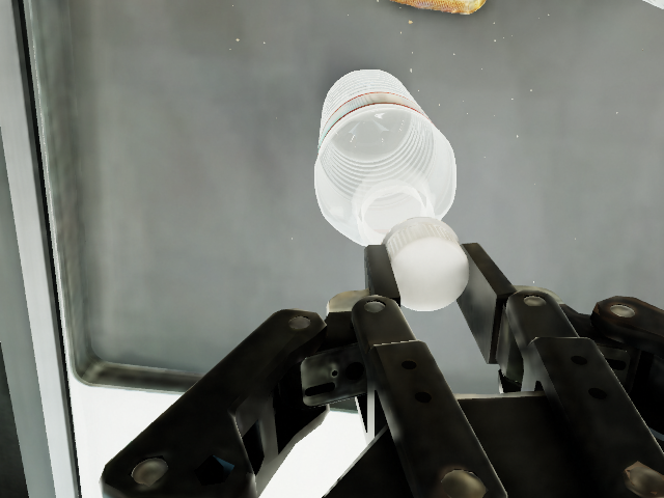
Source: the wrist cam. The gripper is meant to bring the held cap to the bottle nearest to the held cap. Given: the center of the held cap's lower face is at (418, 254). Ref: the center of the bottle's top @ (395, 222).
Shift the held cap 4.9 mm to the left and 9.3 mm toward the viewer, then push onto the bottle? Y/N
No. Swing the held cap's tail end 4 deg to the left, pivoting on its leading end. Then make that move, and push it straight on.
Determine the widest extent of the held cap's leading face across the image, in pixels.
83
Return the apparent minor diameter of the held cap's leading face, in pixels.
73
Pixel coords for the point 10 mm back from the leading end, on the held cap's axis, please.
(424, 267)
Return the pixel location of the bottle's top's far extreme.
(402, 250)
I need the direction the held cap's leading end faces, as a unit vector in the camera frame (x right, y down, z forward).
[-0.04, -0.40, 0.91]
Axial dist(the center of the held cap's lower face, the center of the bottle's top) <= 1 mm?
no
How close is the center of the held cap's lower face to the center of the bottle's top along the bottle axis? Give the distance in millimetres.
9.3 mm
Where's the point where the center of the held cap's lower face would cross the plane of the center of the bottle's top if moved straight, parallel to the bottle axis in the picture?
(415, 242)
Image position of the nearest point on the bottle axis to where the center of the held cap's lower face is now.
(397, 233)
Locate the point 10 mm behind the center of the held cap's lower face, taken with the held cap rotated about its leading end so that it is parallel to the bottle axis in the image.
(422, 268)
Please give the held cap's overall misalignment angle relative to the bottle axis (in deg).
4
